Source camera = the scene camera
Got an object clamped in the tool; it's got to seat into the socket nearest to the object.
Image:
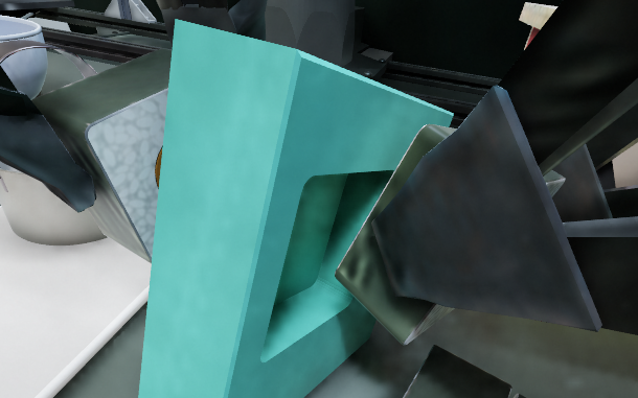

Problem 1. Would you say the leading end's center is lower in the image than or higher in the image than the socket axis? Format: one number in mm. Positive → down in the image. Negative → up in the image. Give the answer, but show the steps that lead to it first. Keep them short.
Leading end at [411, 201], socket at [334, 258]
Gap along the axis ≈ 8.3 mm
Pushed straight in, it lands at [380, 189]
Its miss has a component of 81.5 px up in the image
Scale that way ≈ 4.32 px/mm
Offset = 81.5 / 4.32 = 18.9 mm
Final answer: -18.9
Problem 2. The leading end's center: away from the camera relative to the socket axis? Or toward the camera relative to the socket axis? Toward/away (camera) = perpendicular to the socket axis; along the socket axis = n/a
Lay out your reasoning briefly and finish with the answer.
Leading end at [411, 201], socket at [334, 258]
Gap along the axis ≈ 8.3 mm
Pushed straight in, it lands at [380, 189]
Its miss has a component of 12.5 px away from the camera
Scale that way ≈ 1.62 px/mm
Offset = 12.5 / 1.62 = 7.7 mm
Final answer: away
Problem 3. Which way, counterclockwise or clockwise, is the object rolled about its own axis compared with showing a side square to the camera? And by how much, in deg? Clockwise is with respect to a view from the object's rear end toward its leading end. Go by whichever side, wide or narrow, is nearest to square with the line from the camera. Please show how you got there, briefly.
Across its leading end, its midline runs from [375, 262] to [457, 126]
Square to the camera, that would run from [363, 263] to [465, 133]
So it's rolled about 20° counterclockwise
Final answer: 20° counterclockwise
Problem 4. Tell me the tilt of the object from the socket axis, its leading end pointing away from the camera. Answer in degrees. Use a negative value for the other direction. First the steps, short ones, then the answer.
If it were straight, the object would be seen about 74° from end-on
It's seen about 70° from end-on
Its rear end leans 74 - 70 = 4° toward the camera, so its leading end points away from the camera
Final answer: +4
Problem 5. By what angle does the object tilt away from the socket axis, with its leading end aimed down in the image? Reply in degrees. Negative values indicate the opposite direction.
-14
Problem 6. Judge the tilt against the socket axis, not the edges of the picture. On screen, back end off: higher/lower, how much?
Lower, 14°
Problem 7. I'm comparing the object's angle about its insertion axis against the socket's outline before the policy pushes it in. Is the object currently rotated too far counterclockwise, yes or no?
Yes.
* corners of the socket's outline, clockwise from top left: [305, 175], [396, 169], [350, 304], [258, 367]
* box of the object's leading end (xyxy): [329, 119, 486, 278]
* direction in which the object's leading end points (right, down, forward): [-0.66, -0.62, 0.42]
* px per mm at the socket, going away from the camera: 1.8
